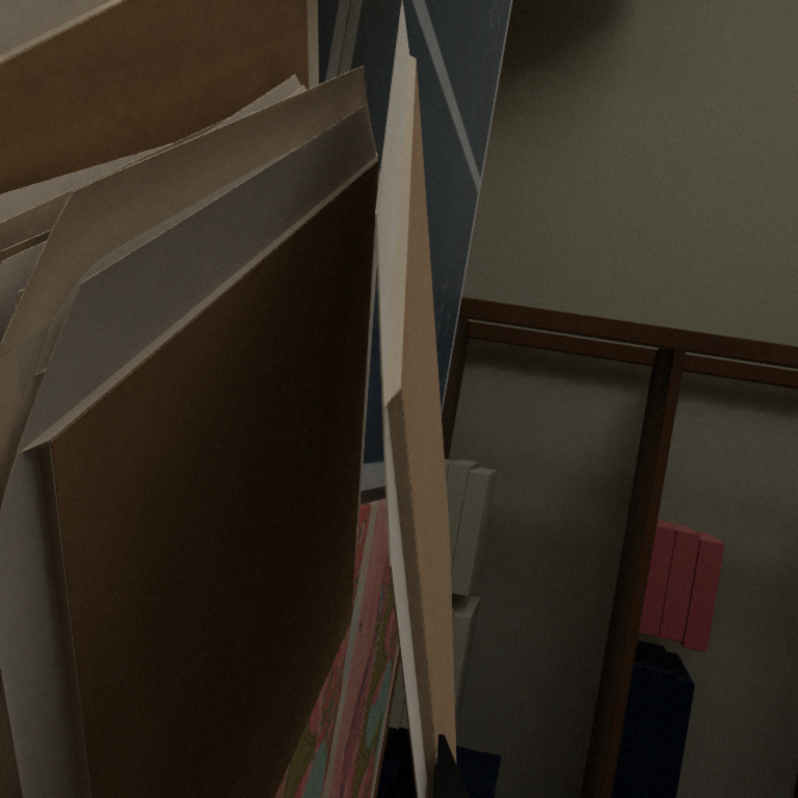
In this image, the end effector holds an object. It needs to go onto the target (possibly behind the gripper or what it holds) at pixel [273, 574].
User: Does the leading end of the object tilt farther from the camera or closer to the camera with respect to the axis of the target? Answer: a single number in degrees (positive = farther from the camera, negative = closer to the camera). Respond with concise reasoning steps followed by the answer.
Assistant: If it were straight, the object would be seen about 83° from end-on
It's seen about 88° from end-on
Its rear end leans 88 - 83 = 5° farther from the camera, so its leading end points closer to the camera
So: -5

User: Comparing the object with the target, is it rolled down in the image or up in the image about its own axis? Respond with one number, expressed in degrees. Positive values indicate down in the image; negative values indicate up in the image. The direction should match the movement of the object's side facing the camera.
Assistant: 6

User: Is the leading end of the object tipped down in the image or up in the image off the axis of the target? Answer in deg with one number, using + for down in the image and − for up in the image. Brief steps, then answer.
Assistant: Leading end at (427, 501)
10 mm back along its center line: (466, 499)
If it were straight, that would be at (465, 508)
The difference has a component of 9.2 px up in the image
At about 3.94 px/mm, that's 9.2 / 3.94 = 2.3 mm
Its rear end leans asin(2.3 / 10) = 13° that way, so its leading end points down in the image
So: 13

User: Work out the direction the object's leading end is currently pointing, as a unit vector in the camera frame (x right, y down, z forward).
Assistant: [-1.00, 0.06, 0.07]

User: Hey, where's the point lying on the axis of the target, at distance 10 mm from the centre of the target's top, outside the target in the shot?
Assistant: (310, 582)

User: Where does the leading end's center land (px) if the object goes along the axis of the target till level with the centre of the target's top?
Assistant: (291, 475)

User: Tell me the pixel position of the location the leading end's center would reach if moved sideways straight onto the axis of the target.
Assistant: (409, 603)
